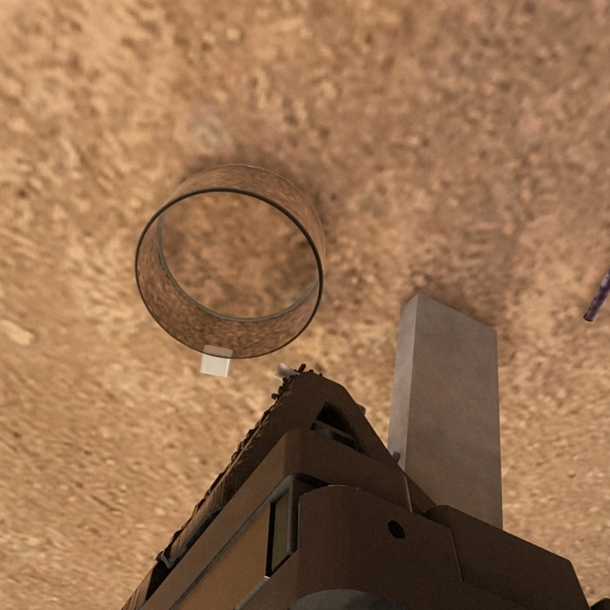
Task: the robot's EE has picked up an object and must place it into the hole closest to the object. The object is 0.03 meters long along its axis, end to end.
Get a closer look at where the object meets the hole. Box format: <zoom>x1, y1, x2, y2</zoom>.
<zoom>350, 390, 450, 490</zoom>
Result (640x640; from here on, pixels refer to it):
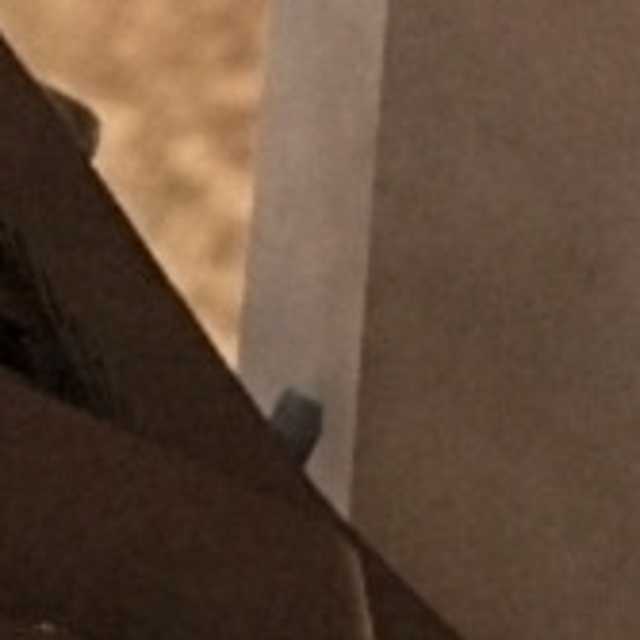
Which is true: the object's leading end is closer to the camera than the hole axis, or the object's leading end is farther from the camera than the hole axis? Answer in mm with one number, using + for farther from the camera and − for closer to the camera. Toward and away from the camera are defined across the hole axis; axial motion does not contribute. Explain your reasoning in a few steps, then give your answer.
Leading end at (78, 153), hole at (292, 431)
Gap along the axis ≈ 14.6 mm
Pushed straight in, it lands at (340, 261)
Its miss has a component of 13.3 px farther from the camera
Scale that way ≈ 10.32 px/mm
Offset = 13.3 / 10.32 = 1.3 mm
Answer: 1.3
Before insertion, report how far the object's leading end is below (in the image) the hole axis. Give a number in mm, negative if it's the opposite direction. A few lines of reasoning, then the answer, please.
Leading end at (78, 153), hole at (292, 431)
Gap along the axis ≈ 14.6 mm
Pushed straight in, it lands at (340, 261)
Its miss has a component of 175.9 px up in the image
Scale that way ≈ 21.32 px/mm
Offset = 175.9 / 21.32 = 8.3 mm
Answer: -8.3
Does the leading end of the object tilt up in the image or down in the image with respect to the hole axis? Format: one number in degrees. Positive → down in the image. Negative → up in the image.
5
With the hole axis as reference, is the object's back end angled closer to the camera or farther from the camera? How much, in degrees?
farther, 1°
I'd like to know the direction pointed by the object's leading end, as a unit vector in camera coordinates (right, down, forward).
[0.85, 0.48, 0.23]
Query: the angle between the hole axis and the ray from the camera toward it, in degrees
62°
